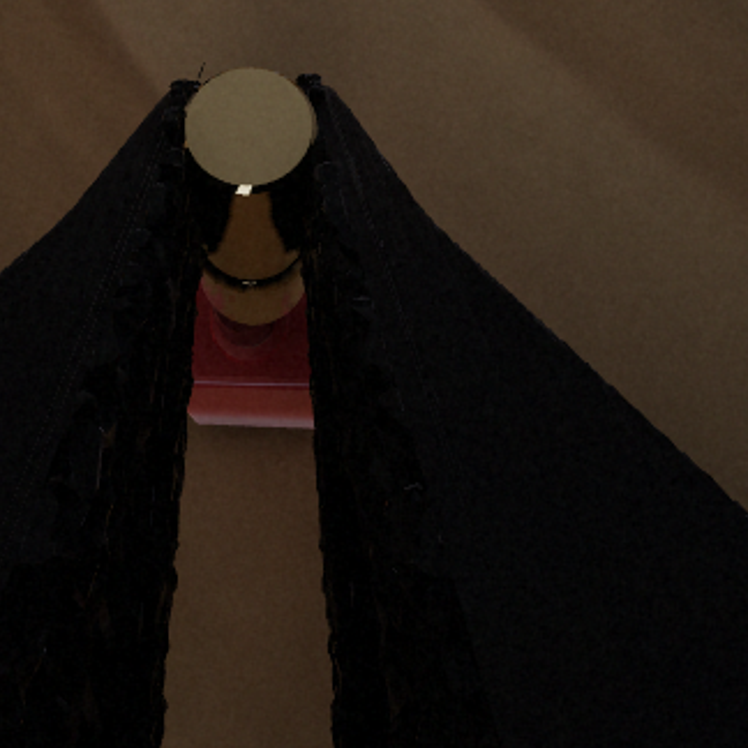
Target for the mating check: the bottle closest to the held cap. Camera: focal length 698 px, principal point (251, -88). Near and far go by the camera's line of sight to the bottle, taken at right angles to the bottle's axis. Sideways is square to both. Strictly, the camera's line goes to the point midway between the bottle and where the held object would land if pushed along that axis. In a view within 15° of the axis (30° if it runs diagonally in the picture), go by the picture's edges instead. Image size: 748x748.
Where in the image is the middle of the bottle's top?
(242, 299)
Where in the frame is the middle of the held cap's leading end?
(254, 261)
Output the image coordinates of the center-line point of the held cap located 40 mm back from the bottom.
(249, 138)
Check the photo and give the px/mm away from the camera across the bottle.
6.2
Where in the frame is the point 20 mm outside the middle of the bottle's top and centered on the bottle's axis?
(227, 258)
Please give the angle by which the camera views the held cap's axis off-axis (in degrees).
18.1°
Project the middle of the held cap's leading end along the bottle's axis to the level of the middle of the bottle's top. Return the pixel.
(265, 299)
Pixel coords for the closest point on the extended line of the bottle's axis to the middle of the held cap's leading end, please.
(228, 261)
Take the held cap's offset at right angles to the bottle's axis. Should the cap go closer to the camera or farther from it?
Farther
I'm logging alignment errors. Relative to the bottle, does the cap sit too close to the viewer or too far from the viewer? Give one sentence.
It sits too close to the viewer.
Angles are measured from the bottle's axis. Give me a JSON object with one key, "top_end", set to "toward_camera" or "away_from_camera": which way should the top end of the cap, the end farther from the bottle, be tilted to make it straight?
{"top_end": "away_from_camera"}
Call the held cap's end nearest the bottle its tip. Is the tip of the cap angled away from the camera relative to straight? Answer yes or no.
yes
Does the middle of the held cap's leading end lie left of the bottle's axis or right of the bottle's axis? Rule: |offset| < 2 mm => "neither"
right
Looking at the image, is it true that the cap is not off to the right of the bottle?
No
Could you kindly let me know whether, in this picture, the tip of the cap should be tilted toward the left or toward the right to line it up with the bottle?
The tip should be tilted toward the right.
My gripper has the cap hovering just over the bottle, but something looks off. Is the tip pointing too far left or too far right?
Too far left.
